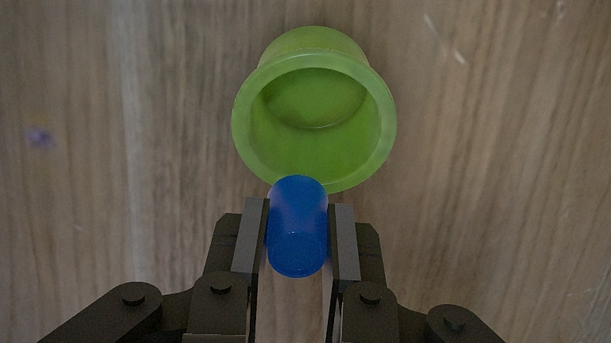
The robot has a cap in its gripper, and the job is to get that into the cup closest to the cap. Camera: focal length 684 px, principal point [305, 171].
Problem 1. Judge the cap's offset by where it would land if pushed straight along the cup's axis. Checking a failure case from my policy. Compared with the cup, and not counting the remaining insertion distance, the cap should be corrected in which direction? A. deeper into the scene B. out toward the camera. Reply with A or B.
B
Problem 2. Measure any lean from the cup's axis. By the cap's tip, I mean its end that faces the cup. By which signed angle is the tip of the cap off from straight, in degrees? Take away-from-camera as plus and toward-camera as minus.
+5°
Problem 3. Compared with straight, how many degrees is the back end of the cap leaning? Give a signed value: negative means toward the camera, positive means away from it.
-5°
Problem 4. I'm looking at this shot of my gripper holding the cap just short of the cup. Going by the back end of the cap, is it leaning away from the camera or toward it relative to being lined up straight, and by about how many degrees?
Toward the camera, 5°
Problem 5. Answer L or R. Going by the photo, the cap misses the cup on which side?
L
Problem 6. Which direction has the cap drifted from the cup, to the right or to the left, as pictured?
It has drifted to the left.
